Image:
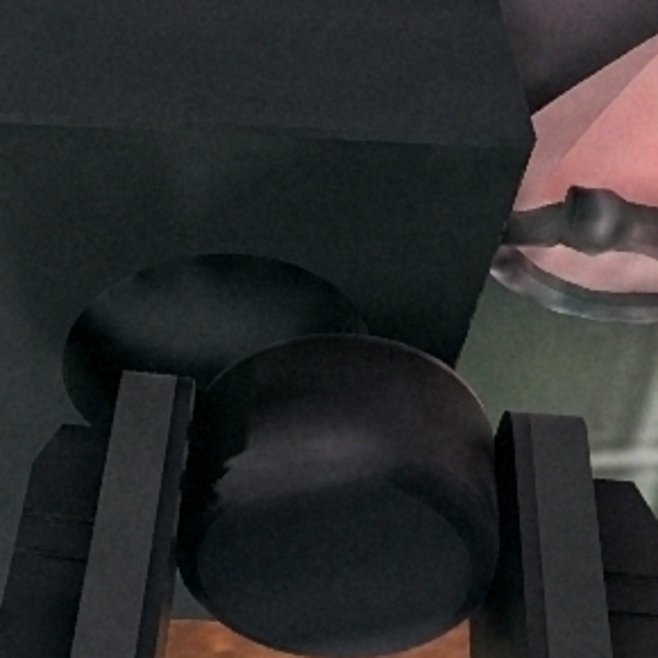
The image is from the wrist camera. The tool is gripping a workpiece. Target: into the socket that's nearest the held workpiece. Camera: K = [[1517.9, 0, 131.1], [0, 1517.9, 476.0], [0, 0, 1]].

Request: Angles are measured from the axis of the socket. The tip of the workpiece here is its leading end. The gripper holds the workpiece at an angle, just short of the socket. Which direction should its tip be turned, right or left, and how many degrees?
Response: Left, 7 degrees

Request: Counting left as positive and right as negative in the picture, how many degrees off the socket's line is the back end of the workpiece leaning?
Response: 7°

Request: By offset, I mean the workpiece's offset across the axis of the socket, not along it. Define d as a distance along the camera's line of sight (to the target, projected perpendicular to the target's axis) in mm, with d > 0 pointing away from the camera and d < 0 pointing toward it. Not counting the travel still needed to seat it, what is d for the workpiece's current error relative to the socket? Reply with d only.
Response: 4.0

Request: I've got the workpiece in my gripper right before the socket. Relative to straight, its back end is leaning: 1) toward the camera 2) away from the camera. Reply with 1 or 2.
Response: 1

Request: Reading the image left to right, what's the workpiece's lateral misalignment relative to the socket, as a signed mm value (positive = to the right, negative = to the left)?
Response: +11.5 mm

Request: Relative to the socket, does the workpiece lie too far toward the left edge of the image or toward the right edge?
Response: It lies too far toward the right edge.

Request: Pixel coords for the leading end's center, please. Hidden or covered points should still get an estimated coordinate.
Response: (339, 436)

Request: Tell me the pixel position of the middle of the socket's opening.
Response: (215, 367)

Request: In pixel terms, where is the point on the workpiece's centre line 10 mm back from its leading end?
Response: (335, 511)

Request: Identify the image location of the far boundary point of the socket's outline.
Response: (229, 463)

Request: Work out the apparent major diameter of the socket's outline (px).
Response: 310

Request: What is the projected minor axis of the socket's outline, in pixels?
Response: 208

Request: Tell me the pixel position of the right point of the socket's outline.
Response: (371, 351)

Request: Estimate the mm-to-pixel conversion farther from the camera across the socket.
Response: 6.7

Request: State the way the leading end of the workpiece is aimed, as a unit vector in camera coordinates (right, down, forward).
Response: [0.13, -0.73, 0.67]

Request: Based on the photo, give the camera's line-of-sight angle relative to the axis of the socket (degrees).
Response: 48

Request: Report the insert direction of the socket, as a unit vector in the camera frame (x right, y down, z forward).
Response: [-0.01, -0.78, 0.62]

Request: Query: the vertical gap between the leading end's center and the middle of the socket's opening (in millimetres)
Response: 7.3

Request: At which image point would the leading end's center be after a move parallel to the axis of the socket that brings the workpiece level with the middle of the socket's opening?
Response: (332, 381)
